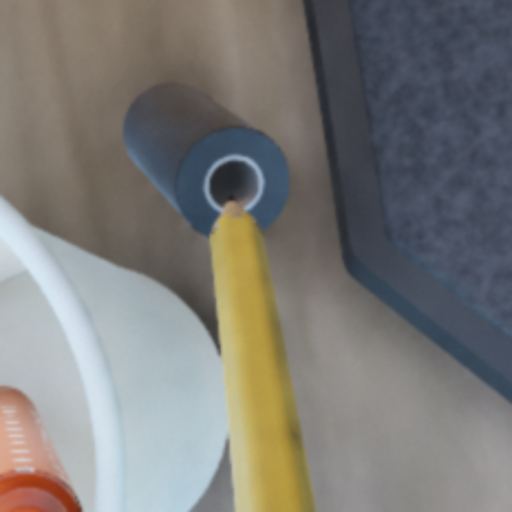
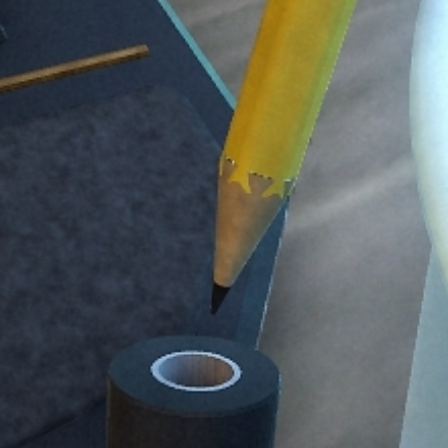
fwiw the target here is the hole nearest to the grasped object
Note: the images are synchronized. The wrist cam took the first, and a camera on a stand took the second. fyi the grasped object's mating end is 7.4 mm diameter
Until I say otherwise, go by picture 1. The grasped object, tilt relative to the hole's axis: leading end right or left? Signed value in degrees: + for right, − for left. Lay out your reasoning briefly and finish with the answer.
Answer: Leading end at (230, 197)
50 mm back along its center line: (252, 343)
If it were straight, that would be at (333, 290)
The difference has a component of 76.1 px left
At about 8.18 px/mm, that's 76.1 / 8.18 = 9.3 mm
Its rear end leans asin(9.3 / 50) = 11° that way, so its leading end points right
Final answer: +11
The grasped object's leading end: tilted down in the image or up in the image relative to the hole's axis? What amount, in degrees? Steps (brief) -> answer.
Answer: Leading end at (230, 197)
50 mm back along its center line: (252, 343)
If it were straight, that would be at (333, 290)
The difference has a component of 51.3 px down in the image
At about 8.02 px/mm, that's 51.3 / 8.02 = 6.4 mm
Its rear end leans asin(6.4 / 50) = 7° that way, so its leading end points up in the image
Final answer: 7° up
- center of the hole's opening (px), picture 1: (234, 185)
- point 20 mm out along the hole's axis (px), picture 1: (267, 214)
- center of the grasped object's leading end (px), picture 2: (212, 313)
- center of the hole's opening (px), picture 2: (196, 370)
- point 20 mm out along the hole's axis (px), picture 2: (208, 195)
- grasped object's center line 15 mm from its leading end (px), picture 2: (253, 185)
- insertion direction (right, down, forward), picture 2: [-0.15, 0.90, 0.41]
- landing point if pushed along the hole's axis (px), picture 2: (208, 380)
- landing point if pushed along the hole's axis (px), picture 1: (218, 186)
